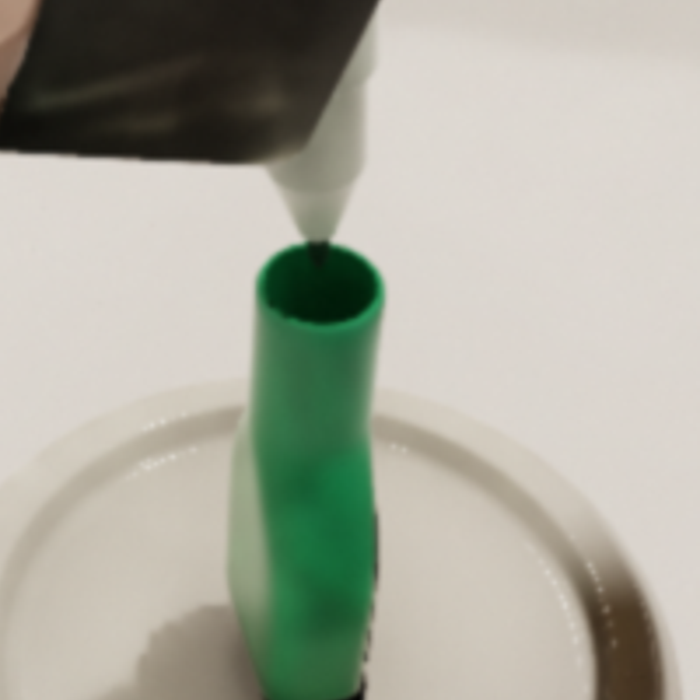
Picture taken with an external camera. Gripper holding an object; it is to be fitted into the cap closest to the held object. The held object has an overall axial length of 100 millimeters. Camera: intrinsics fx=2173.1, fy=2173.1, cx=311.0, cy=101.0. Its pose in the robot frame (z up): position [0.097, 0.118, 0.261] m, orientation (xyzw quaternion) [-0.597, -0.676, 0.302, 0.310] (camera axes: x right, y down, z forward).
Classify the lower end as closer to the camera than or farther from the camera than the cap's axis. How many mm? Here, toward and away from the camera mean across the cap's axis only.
farther, 0.2 mm
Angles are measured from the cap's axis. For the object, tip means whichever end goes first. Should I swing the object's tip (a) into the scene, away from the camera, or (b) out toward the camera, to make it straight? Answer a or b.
b
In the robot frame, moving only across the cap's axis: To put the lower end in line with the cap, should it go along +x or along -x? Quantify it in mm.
+x, 0.2 mm
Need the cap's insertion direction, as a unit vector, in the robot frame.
[0.00, 0.00, -1.00]
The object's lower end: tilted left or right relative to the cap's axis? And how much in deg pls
right, 4°
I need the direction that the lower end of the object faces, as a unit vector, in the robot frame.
[-0.13, 0.07, -0.99]
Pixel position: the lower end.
(319,269)
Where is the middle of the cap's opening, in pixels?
(320,284)
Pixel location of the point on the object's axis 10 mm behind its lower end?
(316,187)
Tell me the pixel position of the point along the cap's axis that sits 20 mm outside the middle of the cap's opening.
(336,93)
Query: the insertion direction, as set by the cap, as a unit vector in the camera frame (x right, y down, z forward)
[-0.06, 0.78, 0.63]
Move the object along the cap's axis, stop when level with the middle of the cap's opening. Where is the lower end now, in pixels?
(318,281)
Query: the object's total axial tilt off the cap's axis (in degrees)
9°
